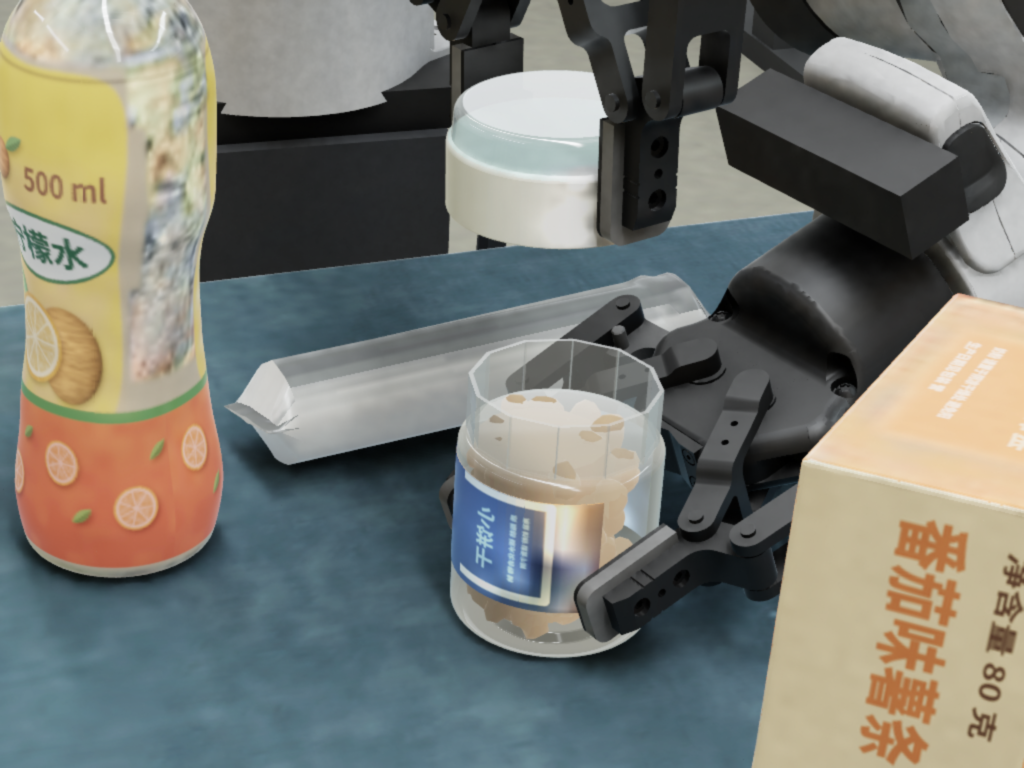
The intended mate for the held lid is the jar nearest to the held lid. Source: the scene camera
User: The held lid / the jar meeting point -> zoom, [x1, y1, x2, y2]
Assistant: [390, 90, 900, 600]
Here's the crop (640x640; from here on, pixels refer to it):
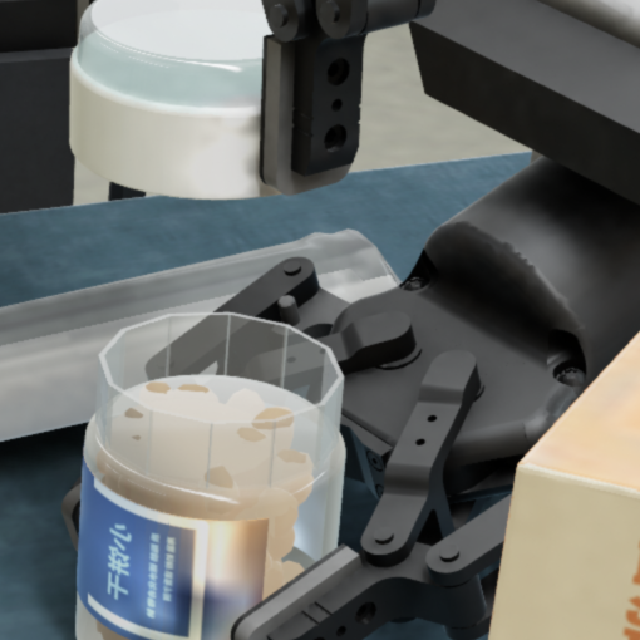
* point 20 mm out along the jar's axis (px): (224, 292)
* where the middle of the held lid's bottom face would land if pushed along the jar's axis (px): (198, 369)
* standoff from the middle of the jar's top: 60.6 mm
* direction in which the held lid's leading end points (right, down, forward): [-0.02, 0.90, 0.44]
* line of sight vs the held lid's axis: 68 degrees
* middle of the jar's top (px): (220, 364)
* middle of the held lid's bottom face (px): (211, 144)
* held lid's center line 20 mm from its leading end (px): (213, 65)
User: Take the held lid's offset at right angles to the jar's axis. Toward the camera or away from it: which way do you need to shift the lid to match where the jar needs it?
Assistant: Away
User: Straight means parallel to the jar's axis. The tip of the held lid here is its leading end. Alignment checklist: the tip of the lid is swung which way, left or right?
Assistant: right
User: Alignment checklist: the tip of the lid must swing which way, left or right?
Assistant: left
